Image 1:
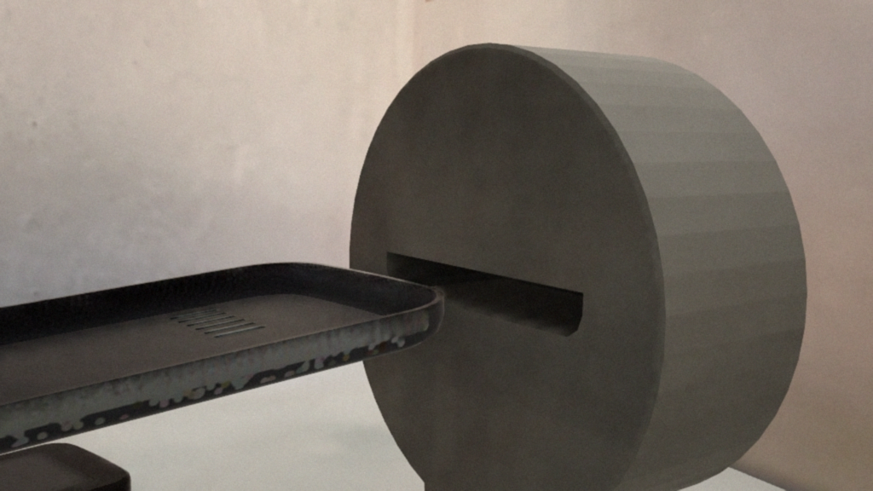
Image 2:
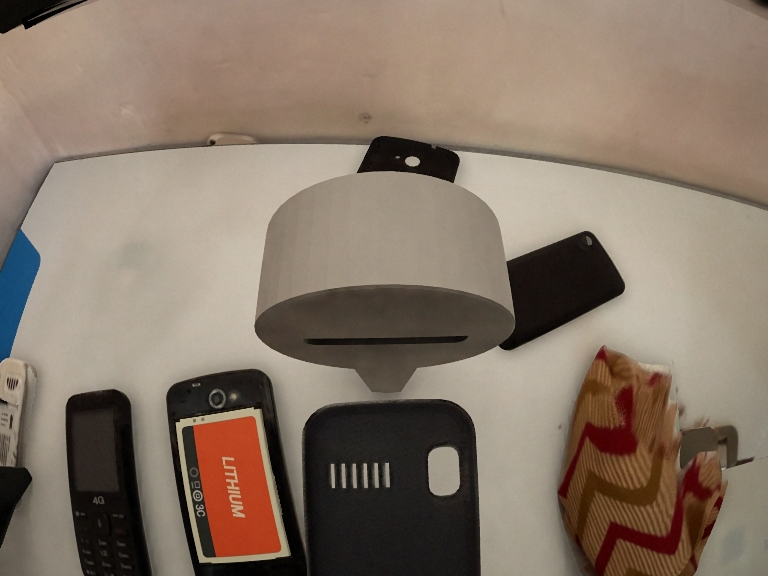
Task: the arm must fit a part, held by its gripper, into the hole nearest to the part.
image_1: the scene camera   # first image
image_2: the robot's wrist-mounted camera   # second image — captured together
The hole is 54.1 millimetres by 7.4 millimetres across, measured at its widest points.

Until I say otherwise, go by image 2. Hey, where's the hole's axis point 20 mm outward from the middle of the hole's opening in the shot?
(386, 401)

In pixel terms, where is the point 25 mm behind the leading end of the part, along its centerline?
(390, 480)

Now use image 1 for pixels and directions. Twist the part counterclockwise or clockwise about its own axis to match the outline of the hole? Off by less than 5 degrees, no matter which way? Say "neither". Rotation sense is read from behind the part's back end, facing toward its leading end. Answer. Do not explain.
neither

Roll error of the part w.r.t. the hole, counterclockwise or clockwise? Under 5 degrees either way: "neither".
neither

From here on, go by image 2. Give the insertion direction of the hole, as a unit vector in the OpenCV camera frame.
[-0.01, -0.91, 0.42]

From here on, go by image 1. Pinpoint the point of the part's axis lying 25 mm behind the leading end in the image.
(232, 319)

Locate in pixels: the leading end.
(375, 288)

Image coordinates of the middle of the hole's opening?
(471, 290)

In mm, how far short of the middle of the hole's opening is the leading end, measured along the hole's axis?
20 mm

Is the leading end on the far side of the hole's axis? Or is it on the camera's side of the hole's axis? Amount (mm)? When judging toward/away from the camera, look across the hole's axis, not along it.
1 mm to the camera's side

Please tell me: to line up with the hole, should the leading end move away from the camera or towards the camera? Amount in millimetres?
1 mm away

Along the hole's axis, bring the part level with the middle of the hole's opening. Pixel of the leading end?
(472, 278)

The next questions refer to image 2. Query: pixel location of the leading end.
(387, 400)

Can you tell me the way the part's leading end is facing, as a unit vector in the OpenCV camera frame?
[-0.04, -0.94, 0.34]

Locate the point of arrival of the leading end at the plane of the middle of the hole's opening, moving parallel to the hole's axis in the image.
(386, 339)

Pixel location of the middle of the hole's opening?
(385, 341)

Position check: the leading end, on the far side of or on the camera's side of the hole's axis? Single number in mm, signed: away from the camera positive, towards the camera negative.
-2

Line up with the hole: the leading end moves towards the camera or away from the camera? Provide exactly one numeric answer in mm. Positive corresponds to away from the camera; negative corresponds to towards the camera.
2

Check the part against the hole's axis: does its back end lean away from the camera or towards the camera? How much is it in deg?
5 degrees away

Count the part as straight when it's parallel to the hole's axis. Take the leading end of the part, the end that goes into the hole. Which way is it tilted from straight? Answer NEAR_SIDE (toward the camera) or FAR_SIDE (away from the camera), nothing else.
NEAR_SIDE
